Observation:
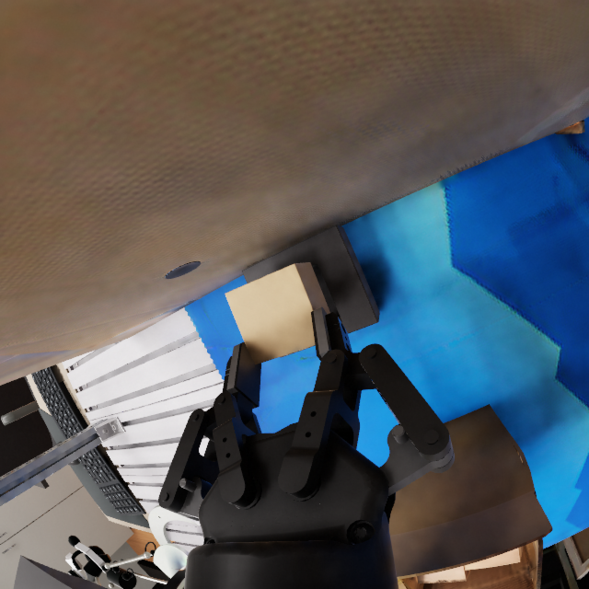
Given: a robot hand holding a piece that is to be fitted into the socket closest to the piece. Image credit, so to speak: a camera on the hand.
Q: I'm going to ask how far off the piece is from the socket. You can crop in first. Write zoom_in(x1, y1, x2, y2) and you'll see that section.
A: zoom_in(190, 220, 370, 400)
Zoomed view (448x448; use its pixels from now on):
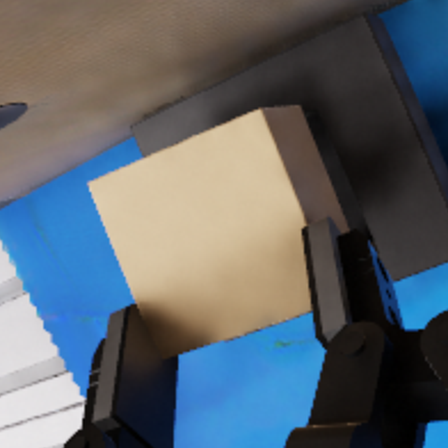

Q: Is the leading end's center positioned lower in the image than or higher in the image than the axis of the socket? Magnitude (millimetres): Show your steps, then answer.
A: Leading end at [256, 210], socket at [279, 210]
Gap along the axis ≈ 19.0 mm
Pushed straight in, it lands at [274, 199]
Its miss has a component of 9.9 px up in the image
Scale that way ≈ 3.04 px/mm
Offset = 9.9 / 3.04 = 3.3 mm
Answer: higher, 3.3 mm

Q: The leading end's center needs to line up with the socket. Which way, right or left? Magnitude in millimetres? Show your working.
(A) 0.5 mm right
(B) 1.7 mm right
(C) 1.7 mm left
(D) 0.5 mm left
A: Leading end at [256, 210], socket at [279, 210]
Gap along the axis ≈ 19.0 mm
Pushed straight in, it lands at [274, 199]
Its miss has a component of 5.0 px left
Scale that way ≈ 2.98 px/mm
Offset = 5.0 / 2.98 = 1.7 mm
Answer: B

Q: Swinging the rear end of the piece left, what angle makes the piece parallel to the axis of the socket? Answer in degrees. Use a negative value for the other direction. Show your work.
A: Leading end at [256, 210]
30 mm back along its center line: [228, 227]
If it were straight, that would be at [221, 231]
The difference has a component of 7.1 px right
At about 3.59 px/mm, that's 7.1 / 3.59 = 2.0 mm
Its rear end leans asin(2.0 / 30) = 4° that way, so its leading end points left
Answer: +4

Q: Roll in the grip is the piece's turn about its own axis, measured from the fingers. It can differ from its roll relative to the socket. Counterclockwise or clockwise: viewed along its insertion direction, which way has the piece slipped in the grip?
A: It has slipped clockwise in the grip.

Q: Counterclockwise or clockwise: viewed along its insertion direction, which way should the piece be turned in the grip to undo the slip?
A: It should be turned counterclockwise in the grip.

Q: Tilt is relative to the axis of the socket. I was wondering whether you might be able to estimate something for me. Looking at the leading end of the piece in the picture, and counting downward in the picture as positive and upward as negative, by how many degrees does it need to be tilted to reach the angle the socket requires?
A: -2°

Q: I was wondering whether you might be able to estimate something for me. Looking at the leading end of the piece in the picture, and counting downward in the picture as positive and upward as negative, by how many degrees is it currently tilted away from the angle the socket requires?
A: +2°
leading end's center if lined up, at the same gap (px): [261, 221]
